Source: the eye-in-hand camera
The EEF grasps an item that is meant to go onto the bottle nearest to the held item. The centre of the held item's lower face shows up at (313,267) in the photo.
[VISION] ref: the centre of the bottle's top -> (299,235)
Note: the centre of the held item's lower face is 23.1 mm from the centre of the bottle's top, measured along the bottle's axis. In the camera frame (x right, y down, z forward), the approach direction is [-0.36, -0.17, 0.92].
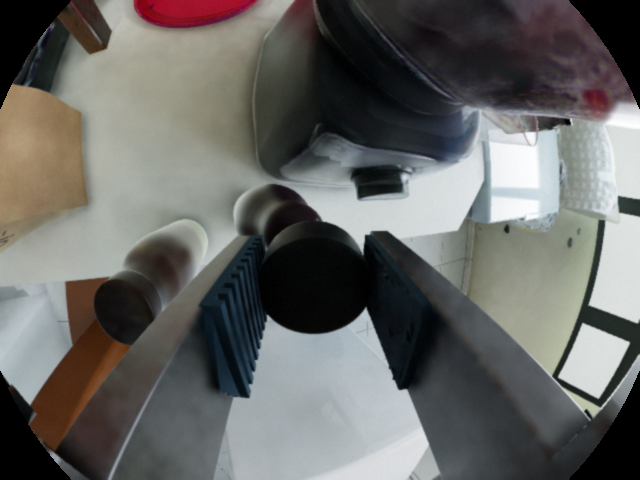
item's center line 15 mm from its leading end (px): (315,294)
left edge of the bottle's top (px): (273,237)
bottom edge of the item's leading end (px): (313,305)
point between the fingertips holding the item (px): (313,268)
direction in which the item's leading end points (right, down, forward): [-0.05, -0.38, 0.92]
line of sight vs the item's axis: 29°
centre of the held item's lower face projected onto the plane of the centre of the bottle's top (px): (294,251)
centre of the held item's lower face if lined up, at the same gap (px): (319,246)
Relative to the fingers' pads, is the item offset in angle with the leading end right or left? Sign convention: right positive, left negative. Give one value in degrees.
0
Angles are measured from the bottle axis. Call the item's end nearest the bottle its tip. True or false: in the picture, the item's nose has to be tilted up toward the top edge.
False
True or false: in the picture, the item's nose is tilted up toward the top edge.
True
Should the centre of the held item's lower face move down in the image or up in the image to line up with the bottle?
up
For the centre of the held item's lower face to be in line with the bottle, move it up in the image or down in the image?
up
